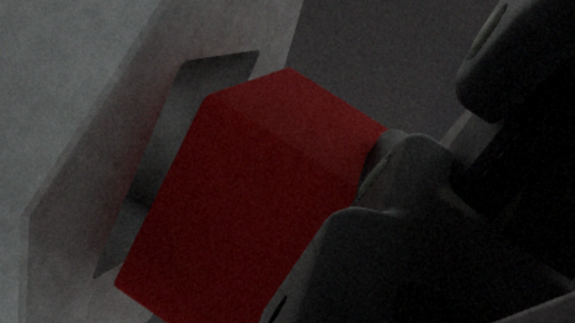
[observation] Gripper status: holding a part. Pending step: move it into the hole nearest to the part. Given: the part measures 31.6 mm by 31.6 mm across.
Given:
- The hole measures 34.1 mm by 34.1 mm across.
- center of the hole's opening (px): (182, 156)
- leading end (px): (205, 170)
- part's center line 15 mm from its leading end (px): (290, 226)
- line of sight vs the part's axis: 75 degrees
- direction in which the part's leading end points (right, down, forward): [-0.83, -0.54, 0.15]
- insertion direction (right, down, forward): [-0.87, -0.47, 0.14]
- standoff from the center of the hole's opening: 0.005 m
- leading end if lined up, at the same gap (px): (211, 173)
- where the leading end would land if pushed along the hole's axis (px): (175, 153)
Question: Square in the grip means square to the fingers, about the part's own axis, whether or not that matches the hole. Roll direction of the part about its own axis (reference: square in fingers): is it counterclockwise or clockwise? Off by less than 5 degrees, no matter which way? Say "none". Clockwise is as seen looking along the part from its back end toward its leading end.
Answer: counterclockwise
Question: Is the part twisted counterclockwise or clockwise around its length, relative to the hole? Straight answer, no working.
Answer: counterclockwise
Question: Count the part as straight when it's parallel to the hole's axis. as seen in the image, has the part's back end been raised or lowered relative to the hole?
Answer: it's been lowered.
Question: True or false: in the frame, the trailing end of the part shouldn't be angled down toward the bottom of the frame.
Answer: True
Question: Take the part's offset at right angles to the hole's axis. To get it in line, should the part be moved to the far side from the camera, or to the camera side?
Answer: To the far side from the camera, 4 mm.
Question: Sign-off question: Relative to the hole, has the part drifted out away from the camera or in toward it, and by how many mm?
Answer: In toward the camera, 4 mm
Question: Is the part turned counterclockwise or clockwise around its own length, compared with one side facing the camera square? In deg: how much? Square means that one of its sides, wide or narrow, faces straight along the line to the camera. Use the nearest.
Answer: counterclockwise, 24 degrees
